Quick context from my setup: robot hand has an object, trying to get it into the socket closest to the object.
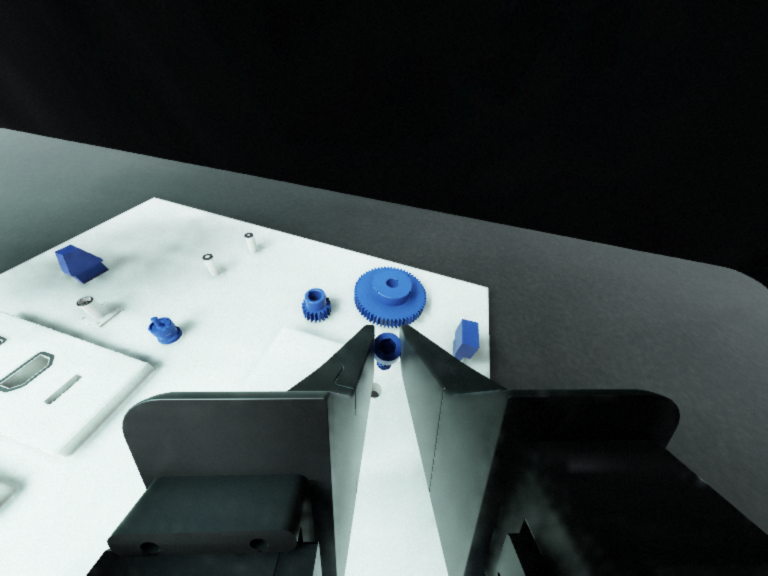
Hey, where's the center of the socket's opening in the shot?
(374, 389)
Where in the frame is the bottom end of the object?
(384, 362)
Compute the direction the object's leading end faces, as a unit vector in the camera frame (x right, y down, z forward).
[-0.05, 0.50, 0.86]
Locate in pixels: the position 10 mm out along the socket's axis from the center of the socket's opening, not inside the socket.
(375, 383)
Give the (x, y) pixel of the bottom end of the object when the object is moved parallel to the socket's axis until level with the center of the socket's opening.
(378, 387)
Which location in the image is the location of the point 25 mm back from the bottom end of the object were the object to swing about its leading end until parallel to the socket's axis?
(390, 336)
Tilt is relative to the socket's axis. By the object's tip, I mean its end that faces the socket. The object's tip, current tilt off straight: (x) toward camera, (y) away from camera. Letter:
y
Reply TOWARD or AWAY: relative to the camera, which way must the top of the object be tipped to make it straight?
AWAY
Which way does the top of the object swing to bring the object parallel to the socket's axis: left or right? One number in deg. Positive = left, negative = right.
-1
